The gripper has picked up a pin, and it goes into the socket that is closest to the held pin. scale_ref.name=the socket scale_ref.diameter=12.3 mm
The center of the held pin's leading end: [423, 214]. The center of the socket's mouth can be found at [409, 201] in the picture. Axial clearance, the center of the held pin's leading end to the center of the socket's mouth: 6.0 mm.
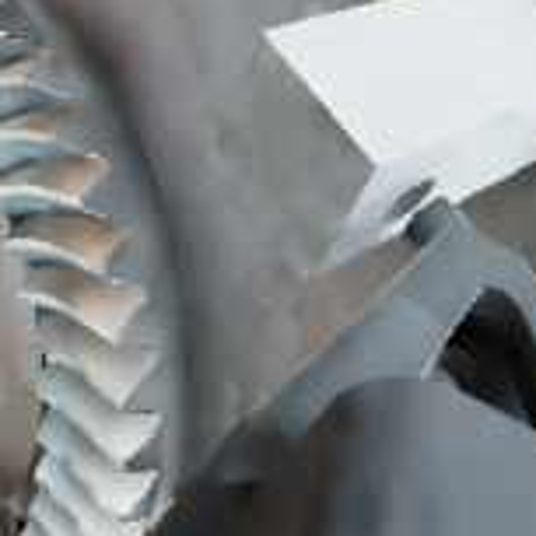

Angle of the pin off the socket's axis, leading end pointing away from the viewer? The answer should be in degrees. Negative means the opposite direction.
1
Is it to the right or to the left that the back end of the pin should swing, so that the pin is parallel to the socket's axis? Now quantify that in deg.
1 degree left
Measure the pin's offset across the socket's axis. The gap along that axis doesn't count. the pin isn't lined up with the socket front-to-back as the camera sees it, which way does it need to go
back, away from the camera
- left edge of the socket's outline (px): [383, 224]
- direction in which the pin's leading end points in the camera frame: [-0.64, -0.71, 0.30]
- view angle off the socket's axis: 75 degrees
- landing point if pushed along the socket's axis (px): [400, 188]
